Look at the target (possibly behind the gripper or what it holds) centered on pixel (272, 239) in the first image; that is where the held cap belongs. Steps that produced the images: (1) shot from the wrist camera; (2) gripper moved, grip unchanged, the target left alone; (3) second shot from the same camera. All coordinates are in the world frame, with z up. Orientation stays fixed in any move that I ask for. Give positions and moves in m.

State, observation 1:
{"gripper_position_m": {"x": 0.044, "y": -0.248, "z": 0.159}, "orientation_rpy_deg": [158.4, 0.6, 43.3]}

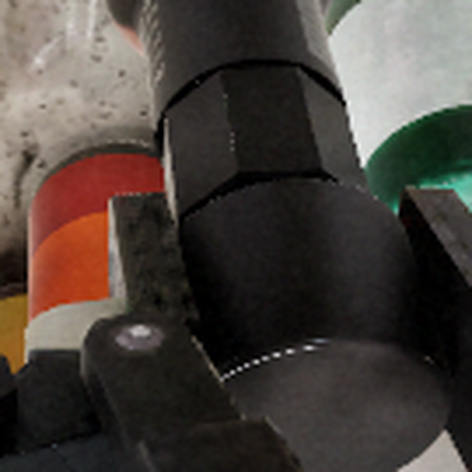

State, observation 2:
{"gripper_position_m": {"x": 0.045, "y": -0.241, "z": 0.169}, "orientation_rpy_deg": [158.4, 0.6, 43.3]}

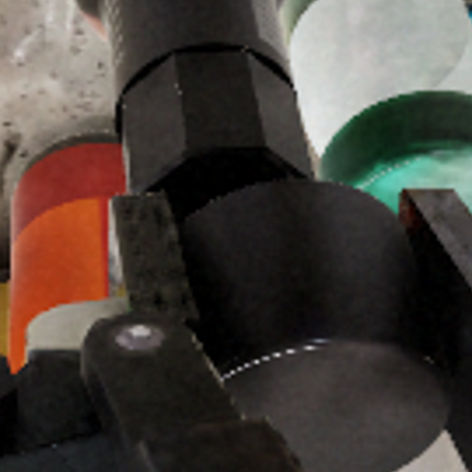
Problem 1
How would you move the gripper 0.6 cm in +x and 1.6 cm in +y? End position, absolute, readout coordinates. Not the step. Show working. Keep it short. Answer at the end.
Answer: Now at {"x": 0.045, "y": -0.241, "z": 0.169}
Move by {"x": 0.006, "y": 0.016, "z": 0.000}
x: 0.045 + 0.006 = 0.051
y: -0.241 + 0.016 = -0.225
z: 0.169 + 0.000 = 0.169
So: {"x": 0.051, "y": -0.225, "z": 0.169}
